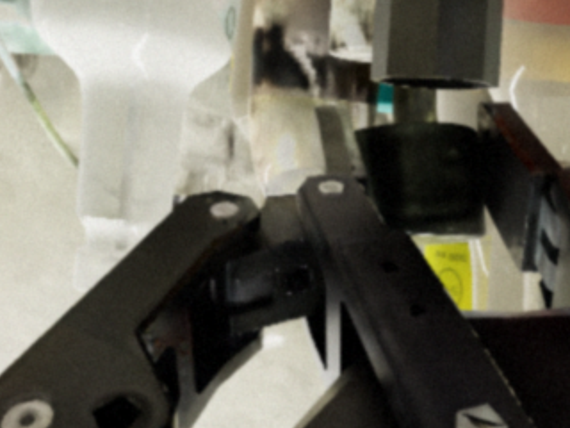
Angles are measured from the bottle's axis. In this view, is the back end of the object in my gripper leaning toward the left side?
No
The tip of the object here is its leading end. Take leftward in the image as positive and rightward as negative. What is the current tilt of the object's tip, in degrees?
8°
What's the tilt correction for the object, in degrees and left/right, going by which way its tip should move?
8° right
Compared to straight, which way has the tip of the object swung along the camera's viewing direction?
Away from the camera
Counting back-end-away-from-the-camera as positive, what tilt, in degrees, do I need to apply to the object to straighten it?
10 degrees
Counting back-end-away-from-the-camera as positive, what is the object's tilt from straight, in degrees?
-10 degrees
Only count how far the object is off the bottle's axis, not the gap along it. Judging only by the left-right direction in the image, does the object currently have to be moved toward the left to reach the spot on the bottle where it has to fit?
No
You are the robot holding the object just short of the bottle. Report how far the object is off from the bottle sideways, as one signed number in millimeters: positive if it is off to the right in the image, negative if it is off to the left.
-5.5 mm
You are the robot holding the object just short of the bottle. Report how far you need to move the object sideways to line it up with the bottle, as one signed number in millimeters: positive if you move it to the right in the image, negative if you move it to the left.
+5.5 mm
